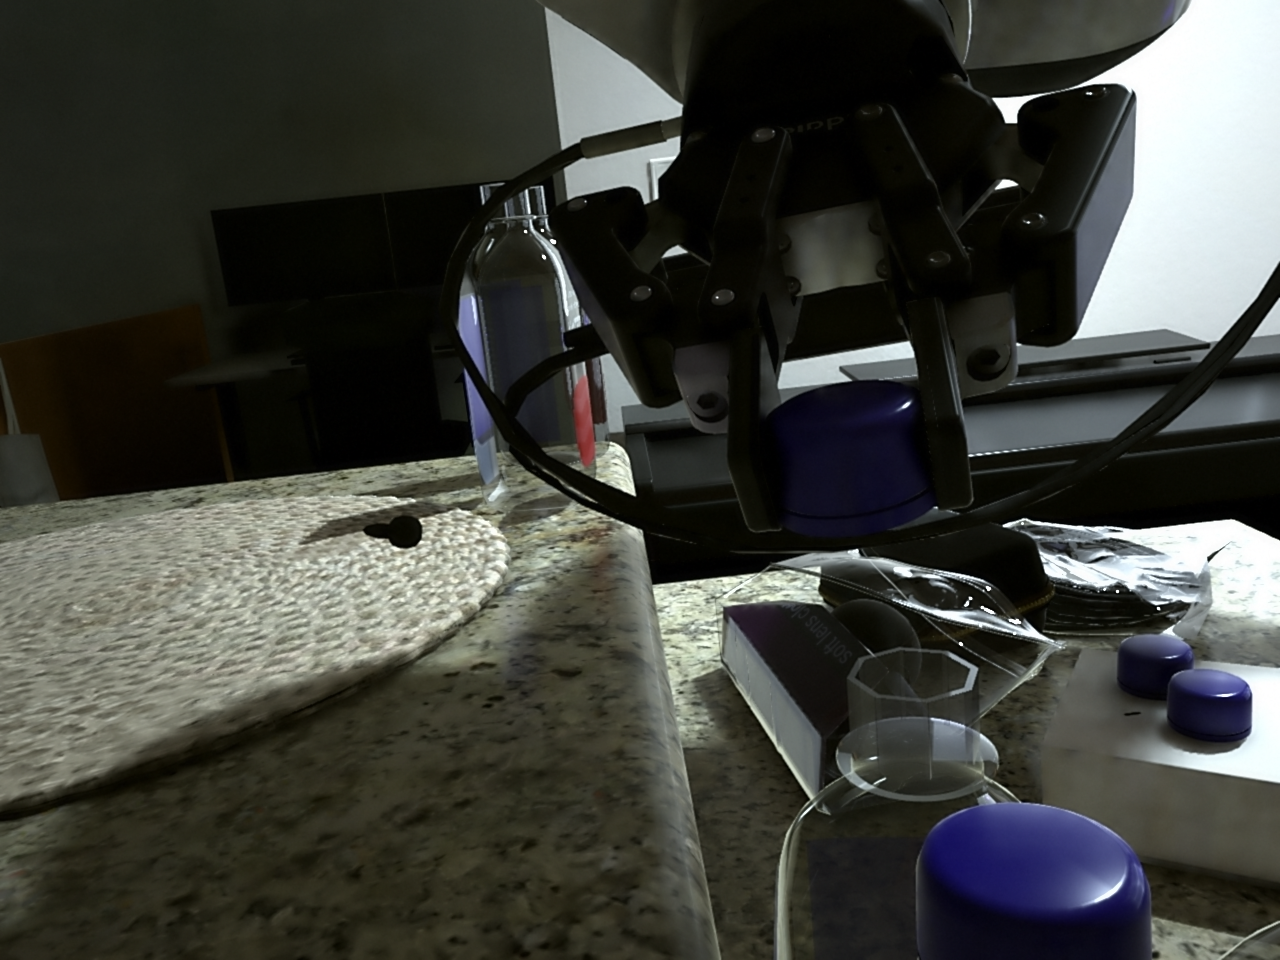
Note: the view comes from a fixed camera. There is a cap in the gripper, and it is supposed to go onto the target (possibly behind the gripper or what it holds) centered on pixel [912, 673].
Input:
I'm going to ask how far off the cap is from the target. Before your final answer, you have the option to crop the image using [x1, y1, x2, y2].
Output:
[680, 290, 1200, 810]
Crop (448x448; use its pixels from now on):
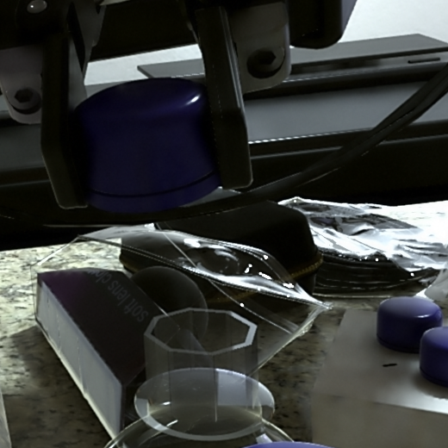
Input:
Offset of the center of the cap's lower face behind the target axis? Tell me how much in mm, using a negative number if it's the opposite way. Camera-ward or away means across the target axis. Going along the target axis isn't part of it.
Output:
-3.8
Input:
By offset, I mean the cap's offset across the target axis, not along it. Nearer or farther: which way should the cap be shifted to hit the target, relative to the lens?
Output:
Farther
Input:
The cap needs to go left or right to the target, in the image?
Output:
Right
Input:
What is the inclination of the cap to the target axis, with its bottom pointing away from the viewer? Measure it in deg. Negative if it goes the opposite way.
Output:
+7
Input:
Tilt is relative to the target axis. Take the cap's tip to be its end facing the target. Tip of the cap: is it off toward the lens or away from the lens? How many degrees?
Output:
Away from the lens, 7°
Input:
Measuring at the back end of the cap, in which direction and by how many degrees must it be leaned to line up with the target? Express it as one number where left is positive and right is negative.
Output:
-6°
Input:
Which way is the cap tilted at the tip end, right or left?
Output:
Right
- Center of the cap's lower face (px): (153, 182)
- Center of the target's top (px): (200, 330)
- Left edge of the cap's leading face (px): (83, 191)
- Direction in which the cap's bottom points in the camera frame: [0.23, 0.92, 0.33]
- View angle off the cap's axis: 67°
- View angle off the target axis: 65°
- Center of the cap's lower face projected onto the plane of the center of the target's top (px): (161, 337)
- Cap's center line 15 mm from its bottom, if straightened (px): (150, 114)
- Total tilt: 9°
